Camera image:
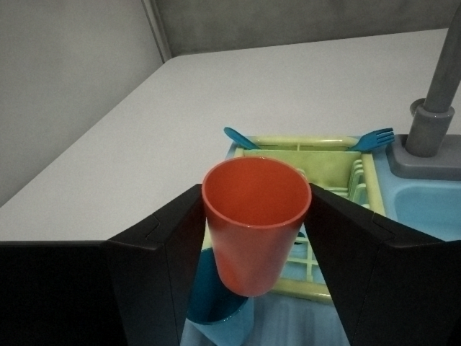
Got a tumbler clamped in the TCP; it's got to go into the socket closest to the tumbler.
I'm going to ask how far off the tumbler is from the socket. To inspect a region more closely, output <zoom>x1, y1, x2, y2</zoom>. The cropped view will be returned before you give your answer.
<zoom>130, 76, 400, 346</zoom>
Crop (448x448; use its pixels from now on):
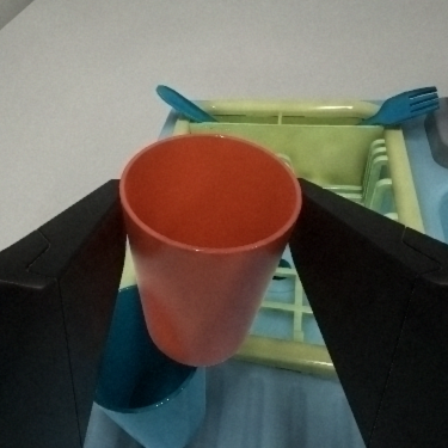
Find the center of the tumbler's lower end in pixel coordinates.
(197, 317)
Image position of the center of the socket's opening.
(137, 340)
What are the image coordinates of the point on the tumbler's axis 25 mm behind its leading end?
(202, 263)
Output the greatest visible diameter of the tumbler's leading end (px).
104
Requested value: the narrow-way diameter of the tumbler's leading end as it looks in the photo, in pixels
91
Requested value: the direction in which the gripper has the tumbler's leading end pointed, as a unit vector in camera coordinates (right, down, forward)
[-0.01, 0.79, 0.61]
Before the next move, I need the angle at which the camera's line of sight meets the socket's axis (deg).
30
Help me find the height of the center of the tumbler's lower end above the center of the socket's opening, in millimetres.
5
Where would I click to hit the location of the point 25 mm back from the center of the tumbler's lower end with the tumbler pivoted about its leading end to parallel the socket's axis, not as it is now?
(185, 268)
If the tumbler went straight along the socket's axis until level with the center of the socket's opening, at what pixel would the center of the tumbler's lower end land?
(199, 326)
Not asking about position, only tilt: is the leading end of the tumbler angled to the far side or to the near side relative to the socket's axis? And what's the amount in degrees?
0 deg
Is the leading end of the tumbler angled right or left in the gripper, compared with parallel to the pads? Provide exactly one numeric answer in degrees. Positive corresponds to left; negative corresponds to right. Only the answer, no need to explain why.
1
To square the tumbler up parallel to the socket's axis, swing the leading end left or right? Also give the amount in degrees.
11 deg right
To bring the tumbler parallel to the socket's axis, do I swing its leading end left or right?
right
